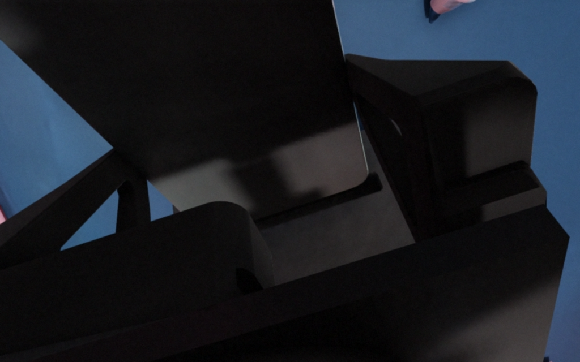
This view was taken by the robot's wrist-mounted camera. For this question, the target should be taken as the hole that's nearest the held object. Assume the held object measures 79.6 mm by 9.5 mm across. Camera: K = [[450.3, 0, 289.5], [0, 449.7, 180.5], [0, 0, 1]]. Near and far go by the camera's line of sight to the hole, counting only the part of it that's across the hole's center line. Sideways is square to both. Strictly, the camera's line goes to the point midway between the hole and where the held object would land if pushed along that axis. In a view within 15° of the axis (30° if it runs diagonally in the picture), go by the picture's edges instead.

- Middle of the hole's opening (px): [298, 207]
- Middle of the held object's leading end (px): [284, 202]
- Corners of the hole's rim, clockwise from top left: [218, 223], [376, 170], [384, 189], [221, 243]
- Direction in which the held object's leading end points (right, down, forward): [0.25, 0.49, 0.83]
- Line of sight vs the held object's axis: 31°
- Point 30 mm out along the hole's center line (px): [282, 174]
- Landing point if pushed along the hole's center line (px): [290, 212]
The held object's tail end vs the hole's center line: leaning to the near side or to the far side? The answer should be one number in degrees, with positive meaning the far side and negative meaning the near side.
-1
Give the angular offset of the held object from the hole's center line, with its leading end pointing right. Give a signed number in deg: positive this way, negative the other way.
0
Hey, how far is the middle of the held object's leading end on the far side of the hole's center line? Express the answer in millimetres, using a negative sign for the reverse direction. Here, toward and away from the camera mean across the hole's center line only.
0
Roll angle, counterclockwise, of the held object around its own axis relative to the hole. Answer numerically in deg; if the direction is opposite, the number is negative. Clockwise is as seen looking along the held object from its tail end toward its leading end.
-1
